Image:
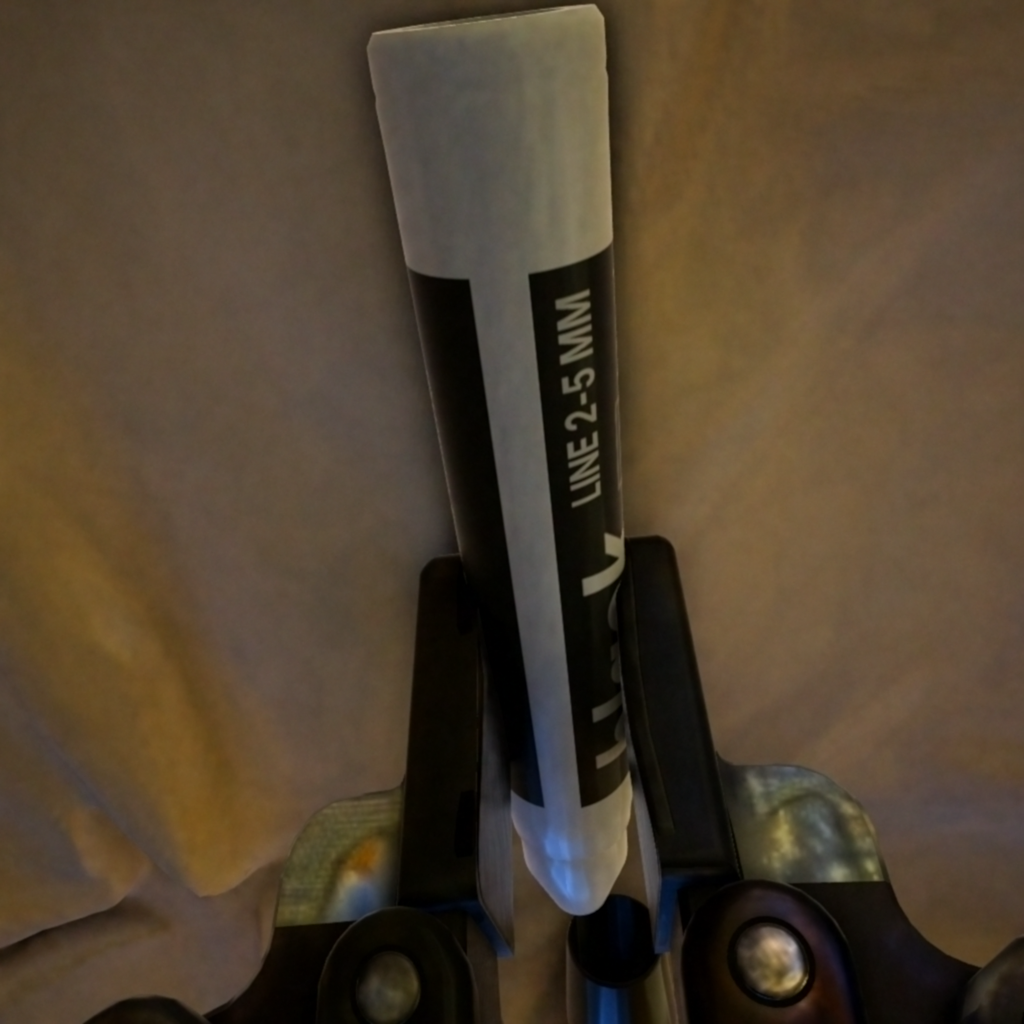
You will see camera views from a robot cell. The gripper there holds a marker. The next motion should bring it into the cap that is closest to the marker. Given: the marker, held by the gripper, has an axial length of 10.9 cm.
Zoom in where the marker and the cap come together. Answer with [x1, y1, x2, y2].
[340, 494, 870, 1024]
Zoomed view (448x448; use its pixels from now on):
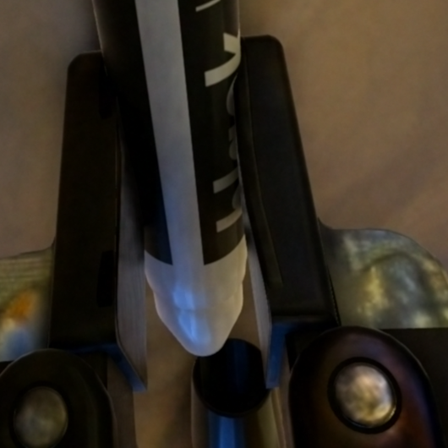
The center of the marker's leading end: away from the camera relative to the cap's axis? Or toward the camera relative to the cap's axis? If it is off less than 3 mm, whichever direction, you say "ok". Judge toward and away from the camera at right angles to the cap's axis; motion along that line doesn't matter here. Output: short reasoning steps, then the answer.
Leading end at [202, 333], cap at [232, 374]
Gap along the axis ≈ 21.3 mm
Pushed straight in, it lands at [210, 402]
Its miss has a component of 26.7 px toward the camera
Scale that way ≈ 5.17 px/mm
Offset = 26.7 / 5.17 = 5.2 mm
Answer: toward
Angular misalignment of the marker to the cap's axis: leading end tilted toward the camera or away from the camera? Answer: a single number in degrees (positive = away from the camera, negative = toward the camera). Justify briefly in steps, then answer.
Leading end at [202, 333]
50 mm back along its center line: [177, 110]
If it were straight, that would be at [175, 107]
The difference has a component of 2.5 px toward the camera
At about 4.77 px/mm, that's 2.5 / 4.77 = 0.5 mm
Its rear end leans asin(0.5 / 50) = 1° that way, so its leading end points away from the camera
Answer: 1
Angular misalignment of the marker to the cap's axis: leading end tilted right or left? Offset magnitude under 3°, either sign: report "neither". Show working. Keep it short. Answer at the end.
Leading end at [202, 333]
50 mm back along its center line: [177, 110]
If it were straight, that would be at [175, 107]
The difference has a component of 1.8 px right
At about 7.46 px/mm, that's 1.8 / 7.46 = 0.2 mm
Its rear end leans asin(0.2 / 50) = 0° that way
Answer: neither
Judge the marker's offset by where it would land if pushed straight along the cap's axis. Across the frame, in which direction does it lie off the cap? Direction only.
left
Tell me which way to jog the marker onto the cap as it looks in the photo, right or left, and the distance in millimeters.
Right, 4.6 millimeters
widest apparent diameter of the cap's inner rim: 76 px
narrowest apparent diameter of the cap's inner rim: 72 px
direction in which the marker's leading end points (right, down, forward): [0.11, 0.84, 0.53]
